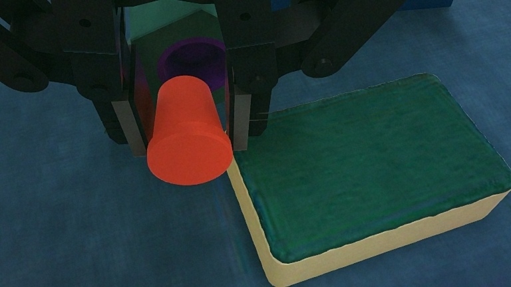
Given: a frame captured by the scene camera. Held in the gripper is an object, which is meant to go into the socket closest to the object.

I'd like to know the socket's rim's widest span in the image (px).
67 px
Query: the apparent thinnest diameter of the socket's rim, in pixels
48 px
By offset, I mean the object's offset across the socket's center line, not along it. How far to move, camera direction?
1.7 mm away from the camera.
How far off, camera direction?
1.7 mm too close to the camera.
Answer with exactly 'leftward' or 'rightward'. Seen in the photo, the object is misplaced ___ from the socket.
leftward
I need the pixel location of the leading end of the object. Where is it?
(184, 94)
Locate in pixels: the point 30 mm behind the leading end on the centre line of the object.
(190, 152)
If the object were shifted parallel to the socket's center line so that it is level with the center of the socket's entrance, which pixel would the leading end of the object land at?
(180, 67)
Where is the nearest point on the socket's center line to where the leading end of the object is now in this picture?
(201, 94)
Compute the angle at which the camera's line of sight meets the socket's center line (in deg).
44.7°
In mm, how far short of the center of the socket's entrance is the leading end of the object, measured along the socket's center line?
15.1 mm
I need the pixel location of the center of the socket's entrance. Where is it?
(197, 67)
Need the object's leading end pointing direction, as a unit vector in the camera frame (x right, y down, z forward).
[-0.17, -0.75, 0.64]
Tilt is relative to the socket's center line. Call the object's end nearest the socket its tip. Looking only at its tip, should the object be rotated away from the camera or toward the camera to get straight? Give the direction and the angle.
Toward the camera, 4.9°
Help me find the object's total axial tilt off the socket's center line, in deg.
5.1°
